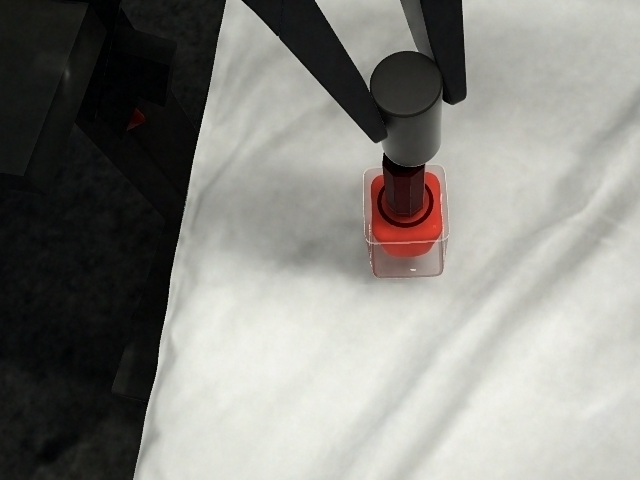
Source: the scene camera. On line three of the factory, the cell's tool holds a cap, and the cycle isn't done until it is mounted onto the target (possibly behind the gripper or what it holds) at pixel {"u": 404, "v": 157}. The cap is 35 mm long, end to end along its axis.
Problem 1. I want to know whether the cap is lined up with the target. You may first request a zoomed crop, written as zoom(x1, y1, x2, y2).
zoom(300, 10, 490, 200)
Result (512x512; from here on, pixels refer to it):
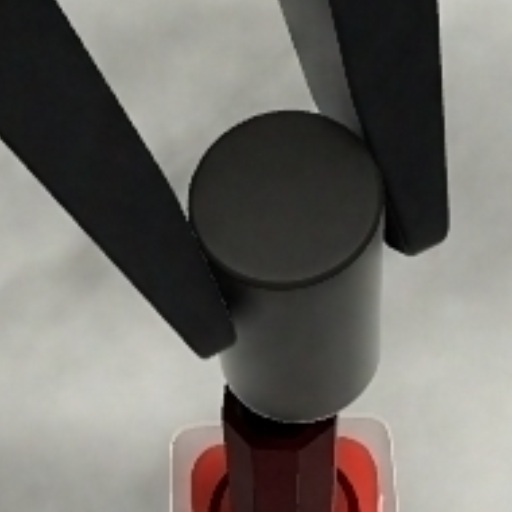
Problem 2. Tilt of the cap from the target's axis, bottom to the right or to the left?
right
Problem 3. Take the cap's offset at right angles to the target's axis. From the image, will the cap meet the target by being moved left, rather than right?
Yes
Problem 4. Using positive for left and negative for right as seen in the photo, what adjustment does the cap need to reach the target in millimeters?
+2 mm
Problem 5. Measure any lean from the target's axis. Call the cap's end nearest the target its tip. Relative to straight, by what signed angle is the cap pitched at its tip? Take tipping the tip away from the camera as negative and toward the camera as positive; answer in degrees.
-6°
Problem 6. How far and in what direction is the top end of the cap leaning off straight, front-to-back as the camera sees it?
6° toward the camera
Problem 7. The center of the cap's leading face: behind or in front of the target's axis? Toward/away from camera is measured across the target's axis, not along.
behind
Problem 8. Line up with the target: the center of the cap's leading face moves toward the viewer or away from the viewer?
toward
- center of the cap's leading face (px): [299, 347]
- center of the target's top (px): [280, 398]
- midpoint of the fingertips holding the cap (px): [327, 287]
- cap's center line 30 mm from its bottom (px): [286, 219]
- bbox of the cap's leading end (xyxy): [218, 271, 382, 423]
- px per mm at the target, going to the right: 9.6
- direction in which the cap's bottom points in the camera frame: [0.17, 0.23, 0.96]
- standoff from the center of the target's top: 4 mm
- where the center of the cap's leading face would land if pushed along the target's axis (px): [299, 364]
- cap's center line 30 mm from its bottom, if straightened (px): [298, 187]
